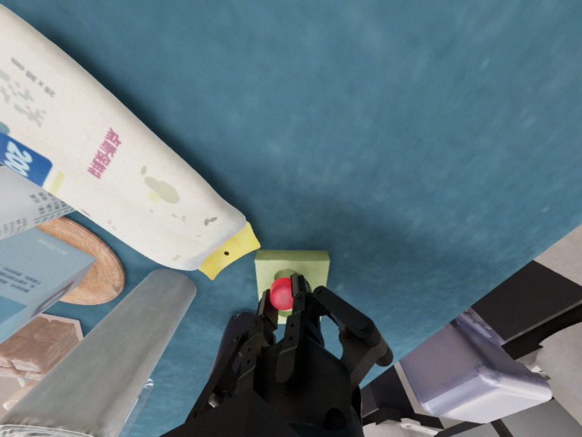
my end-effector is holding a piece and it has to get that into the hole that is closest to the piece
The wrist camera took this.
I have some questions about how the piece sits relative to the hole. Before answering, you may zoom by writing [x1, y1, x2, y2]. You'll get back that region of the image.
[230, 230, 330, 330]
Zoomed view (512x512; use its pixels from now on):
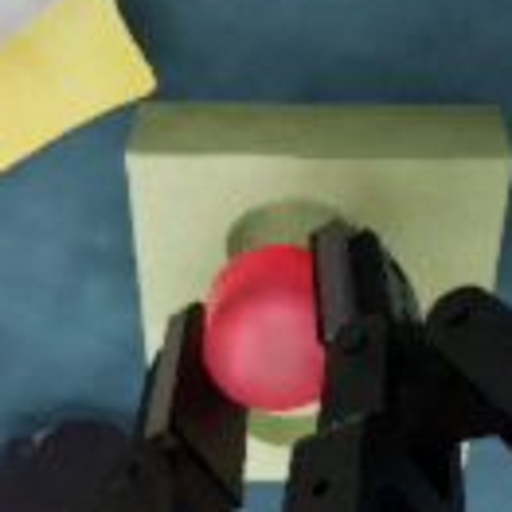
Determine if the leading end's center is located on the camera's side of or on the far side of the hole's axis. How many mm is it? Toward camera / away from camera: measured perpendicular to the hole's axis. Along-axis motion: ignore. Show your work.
Leading end at (278, 304), hole at (294, 250)
Gap along the axis ≈ 17.6 mm
Pushed straight in, it lands at (280, 242)
Its miss has a component of 7.3 px towards the camera
Scale that way ≈ 3.09 px/mm
Offset = 7.3 / 3.09 = 2.4 mm
Answer: 2.4 mm to the camera's side
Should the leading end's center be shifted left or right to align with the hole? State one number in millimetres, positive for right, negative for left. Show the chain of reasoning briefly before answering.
Leading end at (278, 304), hole at (294, 250)
Gap along the axis ≈ 17.6 mm
Pushed straight in, it lands at (280, 242)
Its miss has a component of 13.7 px left
Scale that way ≈ 4.29 px/mm
Offset = 13.7 / 4.29 = 3.2 mm
Answer: 3.2
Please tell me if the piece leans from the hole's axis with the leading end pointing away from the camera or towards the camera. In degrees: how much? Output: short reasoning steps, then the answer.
If it were straight, the piece would be seen about 50° from end-on
It's seen about 37° from end-on
Its rear end leans 50 - 37 = 13° towards the camera, so its leading end points away from the camera
Answer: 13 degrees away
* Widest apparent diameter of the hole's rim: 138 px
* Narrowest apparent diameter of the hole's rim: 99 px
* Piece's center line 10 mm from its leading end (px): (278, 336)
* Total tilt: 14 degrees
